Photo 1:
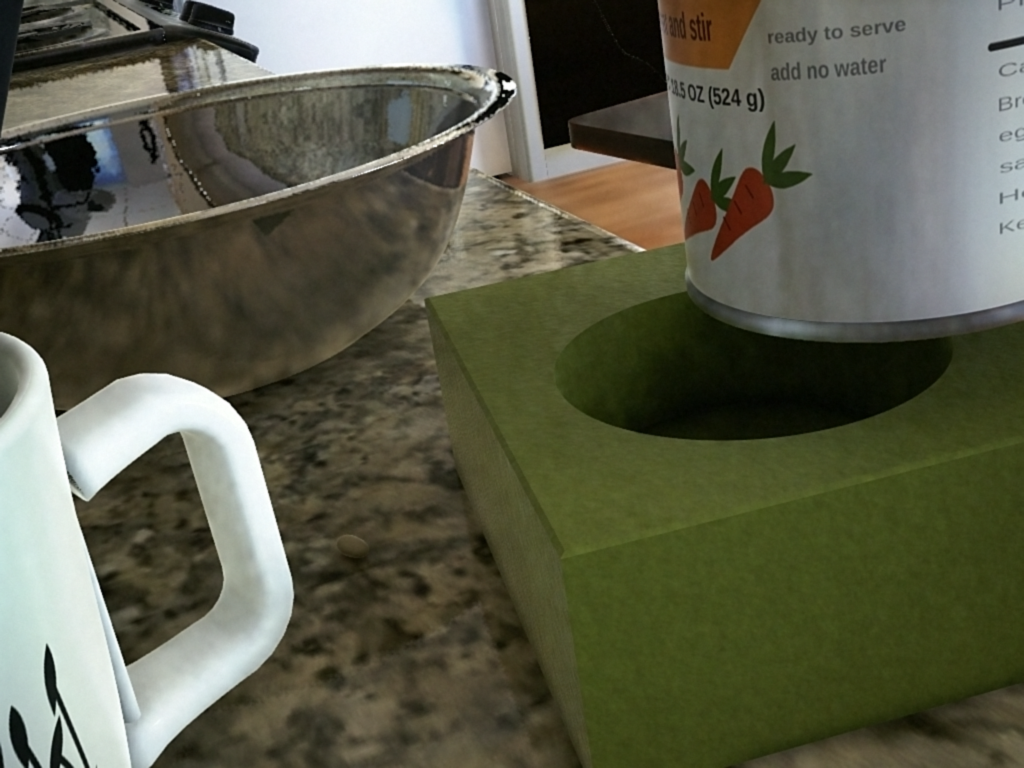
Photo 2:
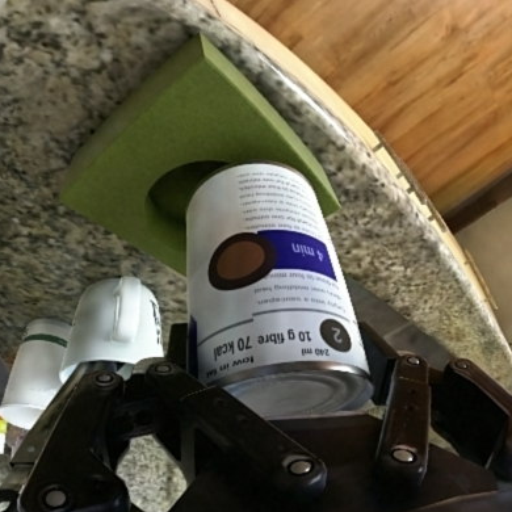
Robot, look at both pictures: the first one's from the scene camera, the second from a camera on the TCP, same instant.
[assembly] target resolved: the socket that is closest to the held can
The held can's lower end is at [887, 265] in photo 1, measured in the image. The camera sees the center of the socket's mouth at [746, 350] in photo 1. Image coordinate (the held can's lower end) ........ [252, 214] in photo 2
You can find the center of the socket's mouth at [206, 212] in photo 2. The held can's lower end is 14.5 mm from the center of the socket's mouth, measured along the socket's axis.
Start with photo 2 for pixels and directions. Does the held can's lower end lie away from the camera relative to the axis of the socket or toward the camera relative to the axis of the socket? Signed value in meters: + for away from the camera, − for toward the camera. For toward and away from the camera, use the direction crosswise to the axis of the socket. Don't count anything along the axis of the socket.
-0.0066
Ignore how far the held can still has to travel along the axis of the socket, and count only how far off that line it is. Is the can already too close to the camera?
Yes
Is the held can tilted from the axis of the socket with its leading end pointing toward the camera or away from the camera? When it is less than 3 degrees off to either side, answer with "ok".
ok
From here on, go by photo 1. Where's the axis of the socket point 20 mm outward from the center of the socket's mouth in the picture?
[739, 252]
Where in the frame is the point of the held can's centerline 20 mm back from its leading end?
[882, 159]
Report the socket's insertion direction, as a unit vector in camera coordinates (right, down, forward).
[0.15, 0.91, 0.40]
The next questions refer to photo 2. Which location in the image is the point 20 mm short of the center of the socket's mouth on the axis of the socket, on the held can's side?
[208, 235]
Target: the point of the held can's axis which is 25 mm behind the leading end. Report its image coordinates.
[258, 246]
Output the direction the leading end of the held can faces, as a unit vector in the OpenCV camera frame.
[-0.02, -0.84, 0.55]
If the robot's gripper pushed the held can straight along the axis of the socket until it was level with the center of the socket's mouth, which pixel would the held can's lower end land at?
[248, 198]
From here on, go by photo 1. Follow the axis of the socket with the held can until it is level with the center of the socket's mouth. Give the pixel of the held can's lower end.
[889, 336]
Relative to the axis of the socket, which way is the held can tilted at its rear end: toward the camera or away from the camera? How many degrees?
0 degrees
